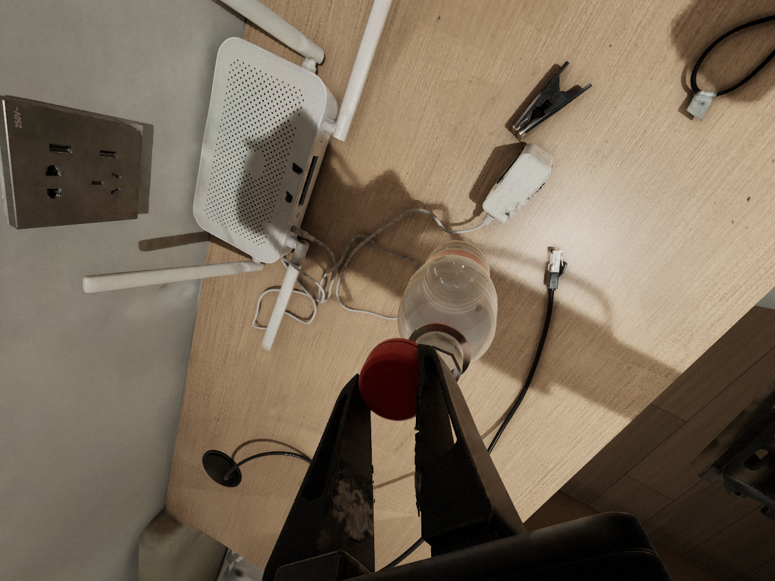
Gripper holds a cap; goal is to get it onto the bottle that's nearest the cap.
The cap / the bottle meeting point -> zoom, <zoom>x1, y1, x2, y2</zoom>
<zoom>270, 250, 480, 460</zoom>
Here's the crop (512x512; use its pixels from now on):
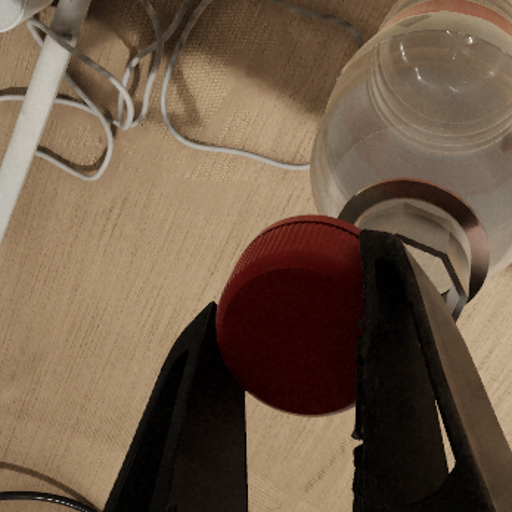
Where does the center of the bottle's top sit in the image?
x=399, y=293
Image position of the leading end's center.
x=317, y=293
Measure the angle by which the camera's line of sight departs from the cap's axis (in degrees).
29°
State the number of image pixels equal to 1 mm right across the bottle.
5.3
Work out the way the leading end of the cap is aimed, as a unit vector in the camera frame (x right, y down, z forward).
[0.21, -0.22, 0.95]
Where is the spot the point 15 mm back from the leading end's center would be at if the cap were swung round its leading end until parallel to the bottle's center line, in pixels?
x=296, y=343
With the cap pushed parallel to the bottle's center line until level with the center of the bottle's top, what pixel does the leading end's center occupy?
x=329, y=264
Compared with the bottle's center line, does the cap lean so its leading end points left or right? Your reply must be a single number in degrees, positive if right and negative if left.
-2
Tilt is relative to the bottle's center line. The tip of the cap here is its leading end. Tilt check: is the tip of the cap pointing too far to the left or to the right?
left
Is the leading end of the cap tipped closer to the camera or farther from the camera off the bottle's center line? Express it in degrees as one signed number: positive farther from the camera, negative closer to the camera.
6
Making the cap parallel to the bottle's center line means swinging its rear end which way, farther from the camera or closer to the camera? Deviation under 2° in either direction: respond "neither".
Farther
